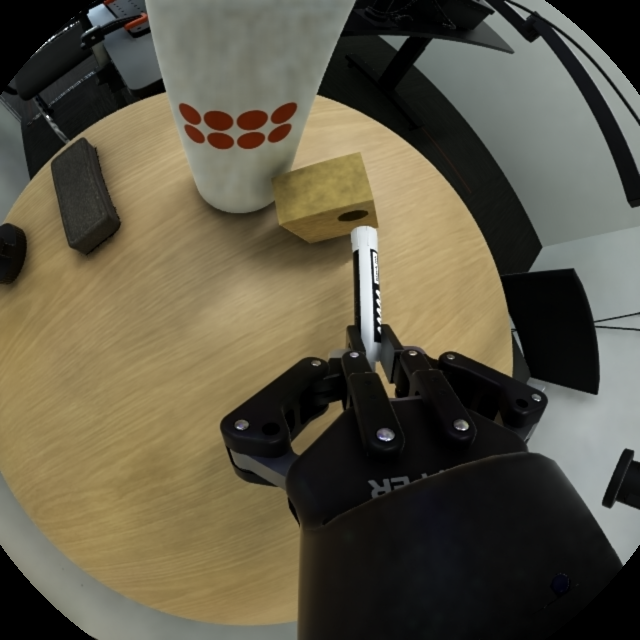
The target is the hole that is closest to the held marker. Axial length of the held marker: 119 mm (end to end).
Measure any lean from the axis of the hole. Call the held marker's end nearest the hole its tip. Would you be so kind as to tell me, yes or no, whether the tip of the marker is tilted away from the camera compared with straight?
Yes

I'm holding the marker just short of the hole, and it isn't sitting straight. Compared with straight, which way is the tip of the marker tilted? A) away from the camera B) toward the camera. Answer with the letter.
A

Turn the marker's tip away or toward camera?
toward

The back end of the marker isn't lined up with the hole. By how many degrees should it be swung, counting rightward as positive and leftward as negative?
+8°

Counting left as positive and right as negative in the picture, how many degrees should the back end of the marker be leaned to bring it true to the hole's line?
-8°

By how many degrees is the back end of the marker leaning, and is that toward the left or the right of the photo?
8°, toward the left.

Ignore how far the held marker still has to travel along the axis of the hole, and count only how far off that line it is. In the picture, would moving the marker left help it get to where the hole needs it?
Yes

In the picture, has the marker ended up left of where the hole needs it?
No

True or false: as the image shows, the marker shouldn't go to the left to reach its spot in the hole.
False
